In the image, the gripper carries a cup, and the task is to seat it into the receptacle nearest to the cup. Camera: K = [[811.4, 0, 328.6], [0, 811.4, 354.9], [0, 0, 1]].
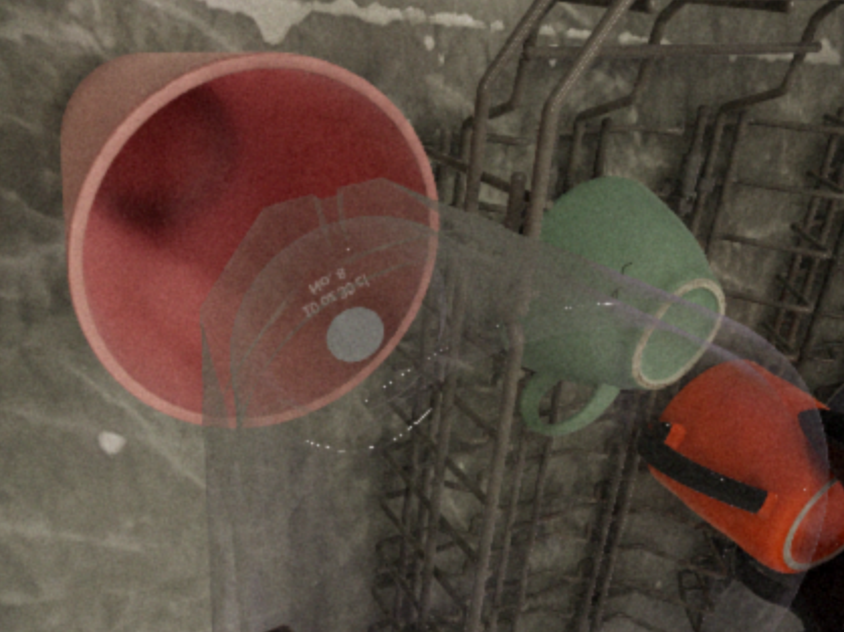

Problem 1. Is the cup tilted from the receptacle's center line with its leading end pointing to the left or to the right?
right

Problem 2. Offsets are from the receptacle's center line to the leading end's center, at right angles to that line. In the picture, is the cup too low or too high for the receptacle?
It's too low in the picture.

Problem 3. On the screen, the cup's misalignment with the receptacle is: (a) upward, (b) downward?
(b) downward

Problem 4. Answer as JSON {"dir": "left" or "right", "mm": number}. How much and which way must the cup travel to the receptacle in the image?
{"dir": "left", "mm": 12.1}
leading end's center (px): (347,323)
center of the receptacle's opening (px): (270,259)
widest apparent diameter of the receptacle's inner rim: 366 px
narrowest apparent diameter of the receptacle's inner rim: 329 px
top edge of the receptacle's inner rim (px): (264,68)
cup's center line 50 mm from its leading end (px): (429,441)
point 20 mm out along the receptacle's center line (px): (303,291)
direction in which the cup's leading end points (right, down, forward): [-0.26, -0.43, 0.86]
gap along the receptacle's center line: 15.3 mm
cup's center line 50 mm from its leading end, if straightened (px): (467,436)
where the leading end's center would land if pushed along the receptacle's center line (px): (320,298)
